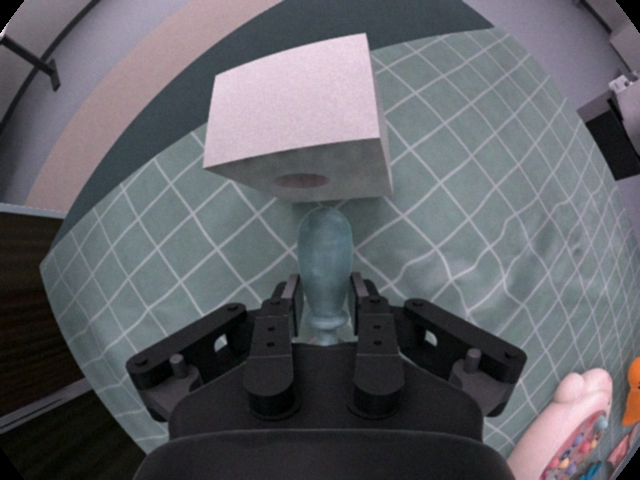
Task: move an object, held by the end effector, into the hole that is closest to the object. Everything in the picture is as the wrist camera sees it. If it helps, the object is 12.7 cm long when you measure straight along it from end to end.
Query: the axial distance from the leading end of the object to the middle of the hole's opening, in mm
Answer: 14.3

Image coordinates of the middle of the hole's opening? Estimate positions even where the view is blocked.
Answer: [301, 181]

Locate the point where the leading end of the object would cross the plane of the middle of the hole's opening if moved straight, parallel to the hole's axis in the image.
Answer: [323, 181]

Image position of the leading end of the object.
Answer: [323, 206]

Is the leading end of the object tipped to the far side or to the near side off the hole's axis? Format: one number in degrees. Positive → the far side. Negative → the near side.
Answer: -7

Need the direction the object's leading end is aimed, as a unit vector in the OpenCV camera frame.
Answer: [-0.03, -1.00, -0.06]

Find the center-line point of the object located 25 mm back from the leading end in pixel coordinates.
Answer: [324, 250]

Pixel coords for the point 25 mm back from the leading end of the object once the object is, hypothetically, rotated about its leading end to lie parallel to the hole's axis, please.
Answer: [324, 250]

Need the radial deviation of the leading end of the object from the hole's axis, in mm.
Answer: 12.5
